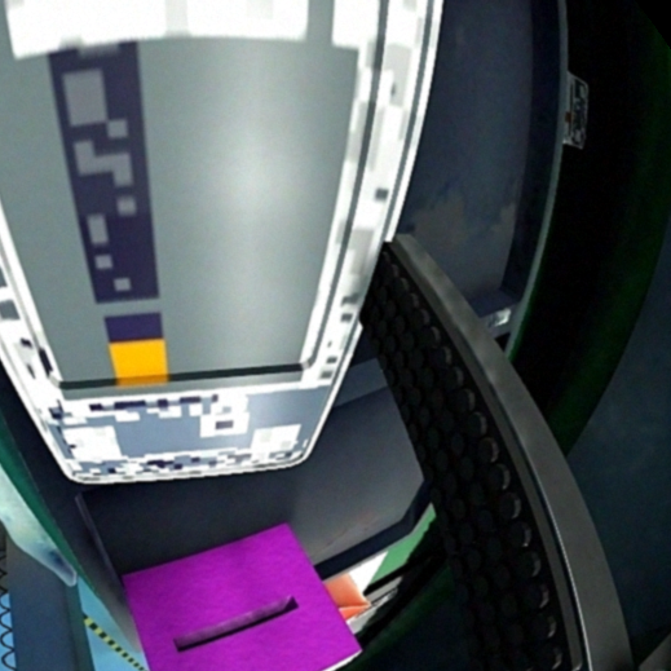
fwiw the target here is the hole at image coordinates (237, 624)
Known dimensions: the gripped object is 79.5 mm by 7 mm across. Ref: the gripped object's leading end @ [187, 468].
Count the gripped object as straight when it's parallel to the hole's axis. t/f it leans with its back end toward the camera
true
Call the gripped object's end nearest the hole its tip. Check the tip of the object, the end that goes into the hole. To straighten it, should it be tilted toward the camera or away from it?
Toward the camera
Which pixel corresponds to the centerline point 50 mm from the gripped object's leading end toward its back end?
[183, 371]
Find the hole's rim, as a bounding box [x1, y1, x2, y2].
[172, 594, 299, 652]
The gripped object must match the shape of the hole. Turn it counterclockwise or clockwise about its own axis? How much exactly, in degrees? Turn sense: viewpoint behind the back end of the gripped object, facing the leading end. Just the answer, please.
Counterclockwise, 14°
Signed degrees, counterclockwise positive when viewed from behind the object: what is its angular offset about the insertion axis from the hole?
-14
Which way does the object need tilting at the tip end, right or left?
Right
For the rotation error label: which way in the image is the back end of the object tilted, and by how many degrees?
Right, 3°
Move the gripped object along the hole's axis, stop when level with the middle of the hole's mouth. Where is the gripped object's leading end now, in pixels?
[197, 622]
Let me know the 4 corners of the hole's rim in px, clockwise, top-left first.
[172, 637], [292, 594], [299, 607], [177, 652]
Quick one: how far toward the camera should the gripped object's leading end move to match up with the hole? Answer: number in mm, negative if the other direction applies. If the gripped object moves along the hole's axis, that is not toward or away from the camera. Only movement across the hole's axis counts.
0.3
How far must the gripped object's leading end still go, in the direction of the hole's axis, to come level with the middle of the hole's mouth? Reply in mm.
Unclear from this far: probably 138 to 167 mm. A closer look would settle it.
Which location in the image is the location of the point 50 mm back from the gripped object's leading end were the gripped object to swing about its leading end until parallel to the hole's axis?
[179, 339]
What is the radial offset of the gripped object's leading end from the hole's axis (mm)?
25.6 mm
